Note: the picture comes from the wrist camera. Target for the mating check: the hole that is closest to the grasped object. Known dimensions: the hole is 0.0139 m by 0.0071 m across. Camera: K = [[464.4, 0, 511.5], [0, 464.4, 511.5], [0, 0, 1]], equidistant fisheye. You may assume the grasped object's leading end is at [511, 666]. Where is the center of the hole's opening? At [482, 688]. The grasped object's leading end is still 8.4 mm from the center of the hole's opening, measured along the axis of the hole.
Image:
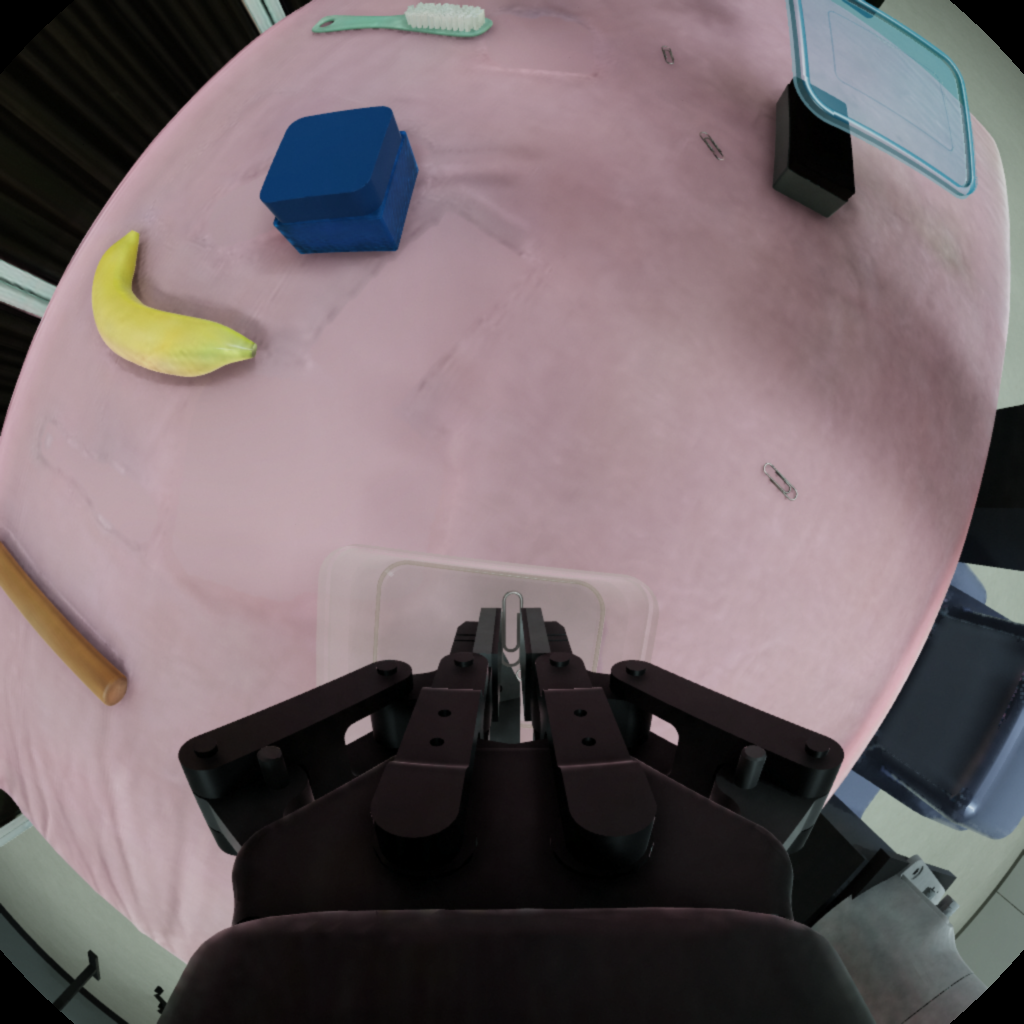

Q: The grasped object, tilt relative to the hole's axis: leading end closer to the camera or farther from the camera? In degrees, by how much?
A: 7° farther
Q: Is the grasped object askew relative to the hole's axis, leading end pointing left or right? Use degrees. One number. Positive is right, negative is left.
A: 0
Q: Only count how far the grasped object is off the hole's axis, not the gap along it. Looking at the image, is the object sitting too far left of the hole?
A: No
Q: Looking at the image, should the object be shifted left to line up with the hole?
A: Yes
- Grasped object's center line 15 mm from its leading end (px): [511, 628]
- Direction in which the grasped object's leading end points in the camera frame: [0.00, 0.99, 0.15]
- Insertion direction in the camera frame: [-0.01, 1.00, 0.02]
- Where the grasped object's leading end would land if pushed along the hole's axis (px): [510, 688]
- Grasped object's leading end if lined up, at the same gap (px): [482, 666]
